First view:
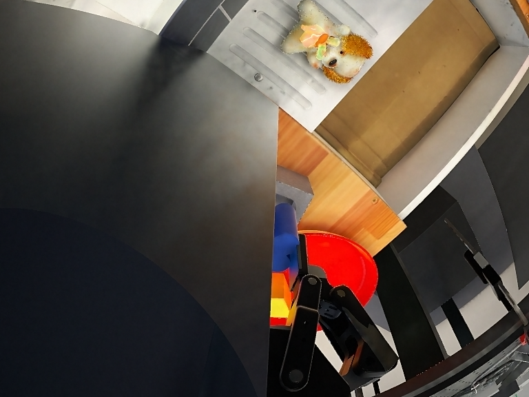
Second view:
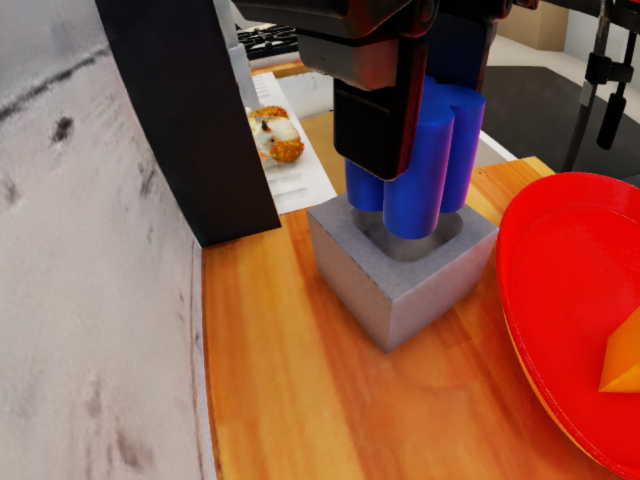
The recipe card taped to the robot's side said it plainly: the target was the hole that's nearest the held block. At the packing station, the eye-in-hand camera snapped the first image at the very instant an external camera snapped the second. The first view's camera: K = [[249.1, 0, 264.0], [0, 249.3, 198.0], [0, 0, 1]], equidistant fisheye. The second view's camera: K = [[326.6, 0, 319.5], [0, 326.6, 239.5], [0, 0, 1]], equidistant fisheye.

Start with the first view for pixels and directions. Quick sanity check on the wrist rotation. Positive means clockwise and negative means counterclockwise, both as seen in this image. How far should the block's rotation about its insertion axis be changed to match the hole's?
7°
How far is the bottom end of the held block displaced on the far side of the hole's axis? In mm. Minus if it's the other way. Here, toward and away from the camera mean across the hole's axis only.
-0.5
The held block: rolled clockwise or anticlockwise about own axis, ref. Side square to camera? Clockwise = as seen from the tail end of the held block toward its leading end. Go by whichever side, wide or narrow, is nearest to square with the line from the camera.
clockwise
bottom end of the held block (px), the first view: [269, 219]
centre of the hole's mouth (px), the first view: [270, 212]
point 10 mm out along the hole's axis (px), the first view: [270, 219]
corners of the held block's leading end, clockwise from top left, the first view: [253, 194], [298, 205], [284, 241], [243, 231]
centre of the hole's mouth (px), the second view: [406, 218]
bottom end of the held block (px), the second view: [406, 195]
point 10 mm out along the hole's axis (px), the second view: [408, 197]
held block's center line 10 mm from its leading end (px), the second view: [408, 172]
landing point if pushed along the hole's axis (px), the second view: [404, 219]
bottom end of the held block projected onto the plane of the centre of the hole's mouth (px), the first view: [269, 212]
